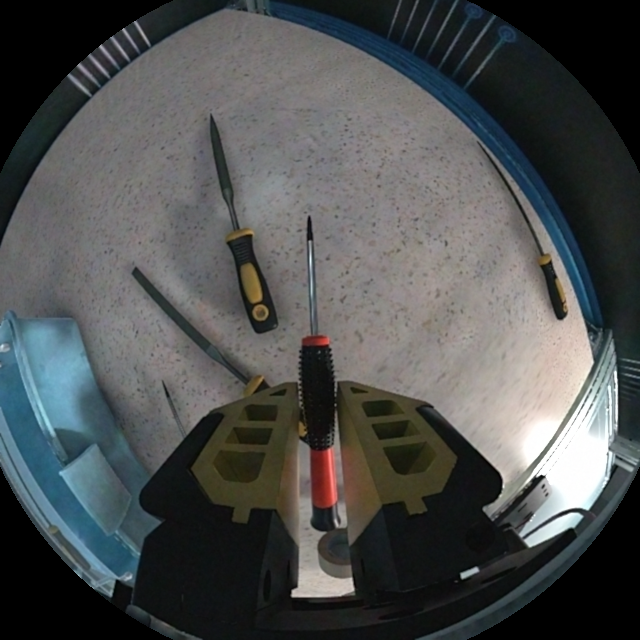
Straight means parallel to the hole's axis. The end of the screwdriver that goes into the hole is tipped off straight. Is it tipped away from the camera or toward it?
toward
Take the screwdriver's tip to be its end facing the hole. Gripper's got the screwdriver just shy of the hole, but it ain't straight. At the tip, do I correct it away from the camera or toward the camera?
Away
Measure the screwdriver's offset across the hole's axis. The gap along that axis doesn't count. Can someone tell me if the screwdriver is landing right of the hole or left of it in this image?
It's landing left of it.
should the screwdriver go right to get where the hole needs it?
yes
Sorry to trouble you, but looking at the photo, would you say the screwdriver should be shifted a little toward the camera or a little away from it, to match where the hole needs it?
away
